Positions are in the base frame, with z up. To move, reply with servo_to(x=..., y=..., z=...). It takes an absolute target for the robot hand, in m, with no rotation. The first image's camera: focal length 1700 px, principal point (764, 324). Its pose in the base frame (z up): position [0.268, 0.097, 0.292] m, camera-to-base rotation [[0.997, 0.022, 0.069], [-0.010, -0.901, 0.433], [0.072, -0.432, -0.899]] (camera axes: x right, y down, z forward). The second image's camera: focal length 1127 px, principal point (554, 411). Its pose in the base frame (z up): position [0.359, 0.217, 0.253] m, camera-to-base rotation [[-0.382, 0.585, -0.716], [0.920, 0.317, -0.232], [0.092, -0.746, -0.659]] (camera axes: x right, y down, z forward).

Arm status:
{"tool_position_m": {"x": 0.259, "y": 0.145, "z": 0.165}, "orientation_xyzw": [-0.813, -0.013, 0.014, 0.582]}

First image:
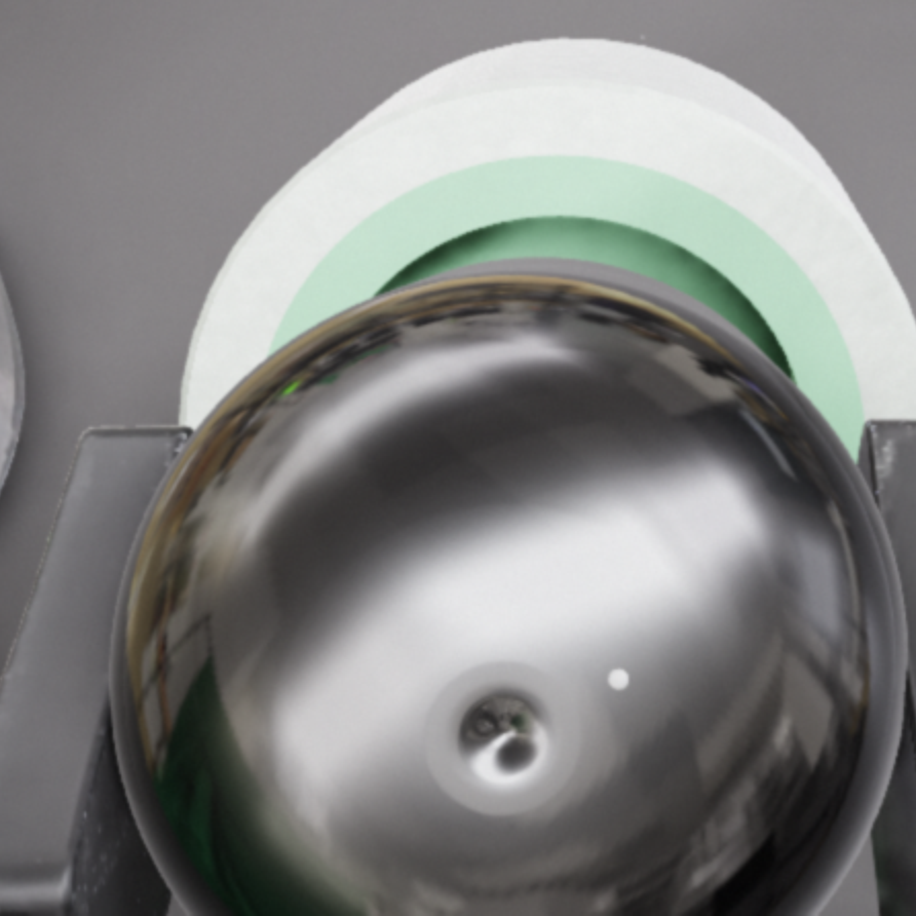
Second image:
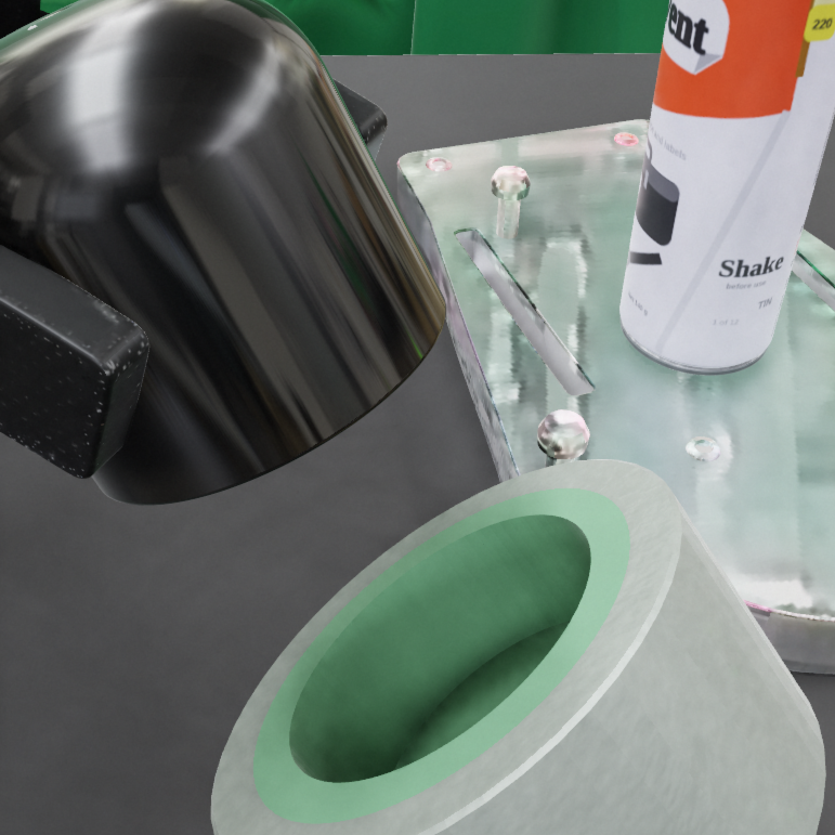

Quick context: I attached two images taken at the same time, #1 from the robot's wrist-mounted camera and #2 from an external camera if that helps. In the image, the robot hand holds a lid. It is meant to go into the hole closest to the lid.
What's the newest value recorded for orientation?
[-0.813, -0.013, 0.014, 0.582]
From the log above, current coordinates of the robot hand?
{"x": 0.259, "y": 0.145, "z": 0.165}
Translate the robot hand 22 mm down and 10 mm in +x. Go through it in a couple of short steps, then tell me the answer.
Now at {"x": 0.259, "y": 0.145, "z": 0.165}
Move by {"x": 0.010, "y": 0.000, "z": -0.022}
x: 0.259 + 0.010 = 0.269
y: 0.145 + 0.000 = 0.145
z: 0.165 - 0.022 = 0.143
So: servo_to(x=0.269, y=0.145, z=0.143)
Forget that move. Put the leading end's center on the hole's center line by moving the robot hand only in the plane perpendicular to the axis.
servo_to(x=0.258, y=0.139, z=0.160)
